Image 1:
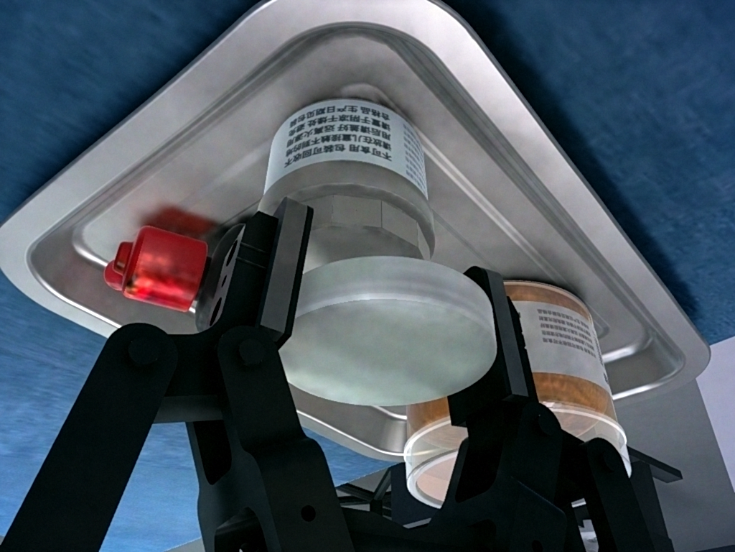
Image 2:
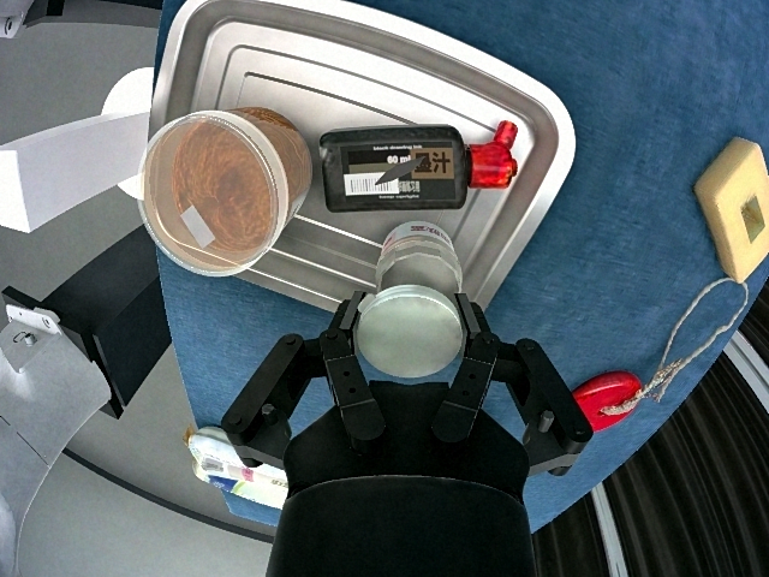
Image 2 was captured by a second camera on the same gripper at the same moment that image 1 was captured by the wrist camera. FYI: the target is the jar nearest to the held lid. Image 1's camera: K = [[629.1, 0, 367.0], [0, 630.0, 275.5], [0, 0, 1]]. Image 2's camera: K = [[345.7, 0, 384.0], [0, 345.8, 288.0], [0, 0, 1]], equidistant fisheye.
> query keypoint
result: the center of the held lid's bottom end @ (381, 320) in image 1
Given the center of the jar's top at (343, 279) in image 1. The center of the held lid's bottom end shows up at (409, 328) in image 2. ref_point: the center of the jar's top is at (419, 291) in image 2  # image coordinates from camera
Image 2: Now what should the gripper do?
Shift the held lid 0.0053 m to the right and 0.0114 m toward the viewer. Then push it straight on.

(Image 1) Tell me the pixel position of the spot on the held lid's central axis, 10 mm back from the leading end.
(382, 357)

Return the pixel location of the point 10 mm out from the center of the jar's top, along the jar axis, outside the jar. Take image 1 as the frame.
(342, 310)

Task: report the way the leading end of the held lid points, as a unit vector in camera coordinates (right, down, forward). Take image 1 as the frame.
[0.01, -0.82, 0.58]

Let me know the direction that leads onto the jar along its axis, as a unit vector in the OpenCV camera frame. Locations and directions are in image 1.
[0.00, -0.81, 0.59]

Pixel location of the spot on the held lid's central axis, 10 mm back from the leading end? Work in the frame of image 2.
(409, 340)

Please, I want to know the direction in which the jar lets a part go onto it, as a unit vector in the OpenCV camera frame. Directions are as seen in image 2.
[0.06, -0.52, 0.85]

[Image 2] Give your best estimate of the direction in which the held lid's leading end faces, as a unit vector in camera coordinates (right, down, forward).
[0.07, -0.50, 0.86]

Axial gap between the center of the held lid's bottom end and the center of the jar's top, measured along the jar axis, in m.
0.0179 m

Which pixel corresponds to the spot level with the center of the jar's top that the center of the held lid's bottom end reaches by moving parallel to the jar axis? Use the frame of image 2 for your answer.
(409, 308)

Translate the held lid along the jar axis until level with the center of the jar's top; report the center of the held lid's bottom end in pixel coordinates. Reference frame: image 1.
(381, 261)
